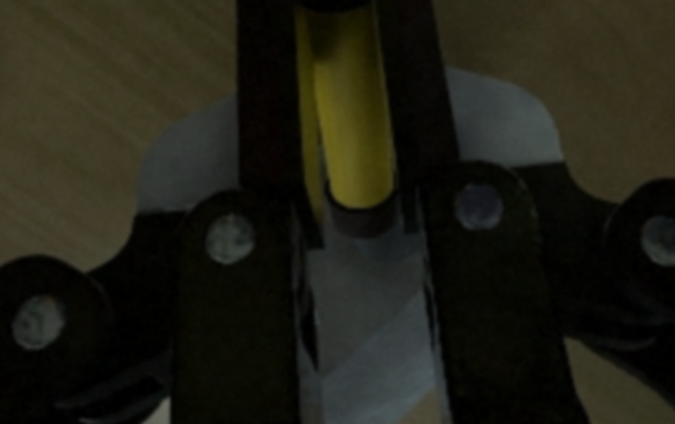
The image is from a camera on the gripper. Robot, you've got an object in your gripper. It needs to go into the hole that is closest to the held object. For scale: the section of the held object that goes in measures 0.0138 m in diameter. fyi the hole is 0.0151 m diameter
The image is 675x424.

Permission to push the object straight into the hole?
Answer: Not yet. Tilt the object's back end 6.2 degrees left and 11.4 degrees to the near side, pivoting on its leading end. Shift the object 4.0 mm right and 1.3 mm to the far side. Then push it straight in.

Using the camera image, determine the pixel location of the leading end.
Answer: [366, 219]

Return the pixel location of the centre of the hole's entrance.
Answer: [391, 226]

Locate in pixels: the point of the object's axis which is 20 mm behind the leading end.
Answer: [356, 139]

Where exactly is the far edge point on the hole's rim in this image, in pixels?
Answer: [381, 194]

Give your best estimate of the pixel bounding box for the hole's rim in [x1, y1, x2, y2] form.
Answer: [352, 193, 429, 262]

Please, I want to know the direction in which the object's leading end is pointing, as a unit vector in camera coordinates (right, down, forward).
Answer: [0.05, 0.78, 0.63]

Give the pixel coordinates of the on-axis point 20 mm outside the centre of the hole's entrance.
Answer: [376, 170]

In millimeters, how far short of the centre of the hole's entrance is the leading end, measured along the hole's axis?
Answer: 7.2 mm

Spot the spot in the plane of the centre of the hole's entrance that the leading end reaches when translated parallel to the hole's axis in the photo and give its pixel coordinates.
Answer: [372, 238]

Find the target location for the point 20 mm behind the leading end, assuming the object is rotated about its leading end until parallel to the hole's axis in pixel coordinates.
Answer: [348, 160]

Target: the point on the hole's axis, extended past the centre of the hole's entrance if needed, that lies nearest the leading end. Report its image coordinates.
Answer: [386, 207]
